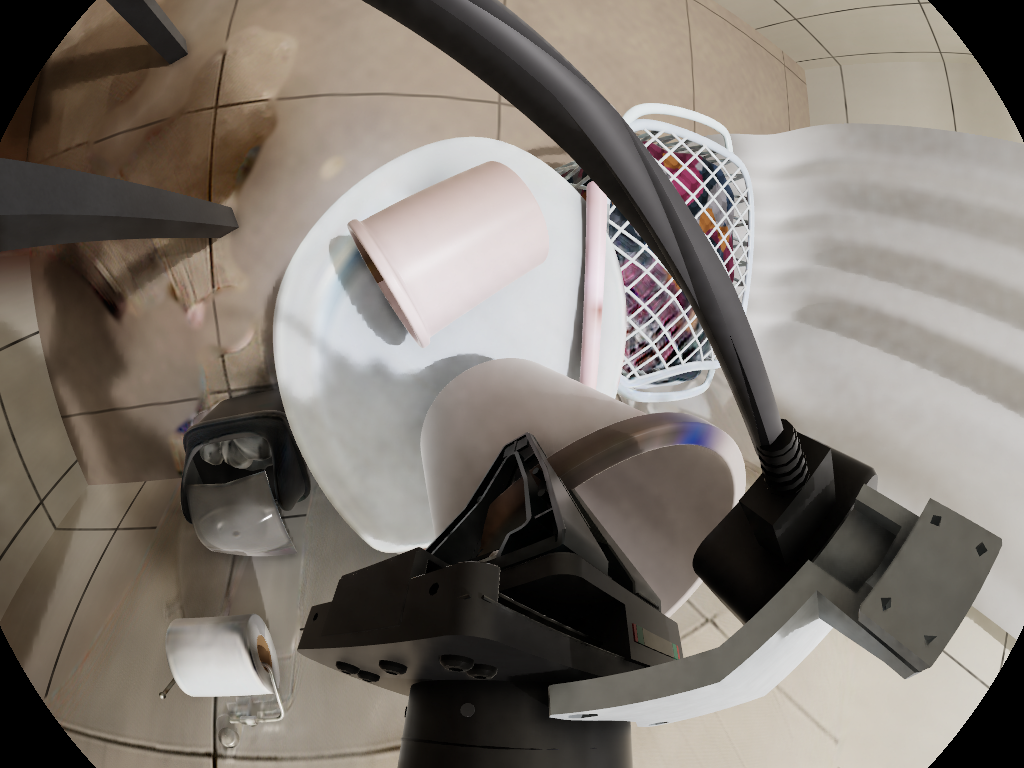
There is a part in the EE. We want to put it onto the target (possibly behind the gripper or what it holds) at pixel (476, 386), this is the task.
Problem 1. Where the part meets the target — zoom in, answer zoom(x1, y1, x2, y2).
zoom(300, 190, 690, 580)
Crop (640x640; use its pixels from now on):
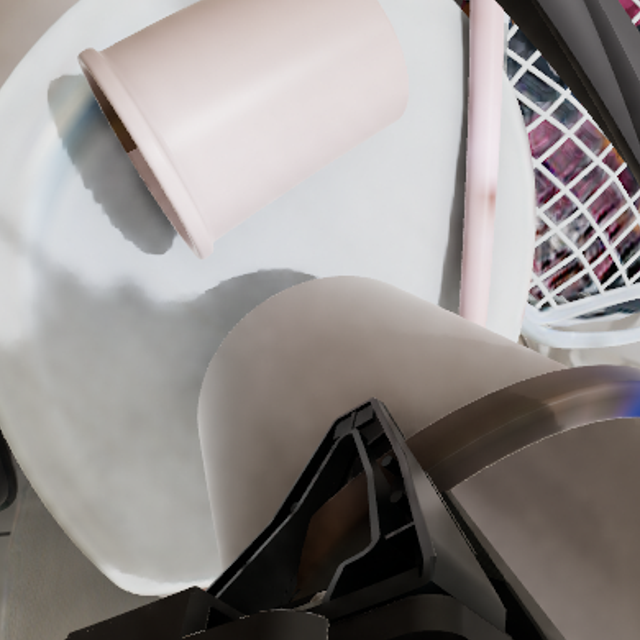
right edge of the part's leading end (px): (447, 381)
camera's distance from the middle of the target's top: 37.5 cm
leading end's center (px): (330, 403)
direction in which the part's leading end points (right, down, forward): [-0.37, -0.35, 0.86]
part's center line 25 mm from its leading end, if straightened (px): (349, 427)
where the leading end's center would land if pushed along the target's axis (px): (290, 353)
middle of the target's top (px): (289, 322)
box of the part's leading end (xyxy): [197, 274, 447, 512]
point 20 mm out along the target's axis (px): (300, 334)
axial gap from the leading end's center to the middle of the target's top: 66.6 mm

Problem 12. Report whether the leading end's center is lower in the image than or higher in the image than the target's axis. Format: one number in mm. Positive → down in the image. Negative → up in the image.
20.1
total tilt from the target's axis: 1°
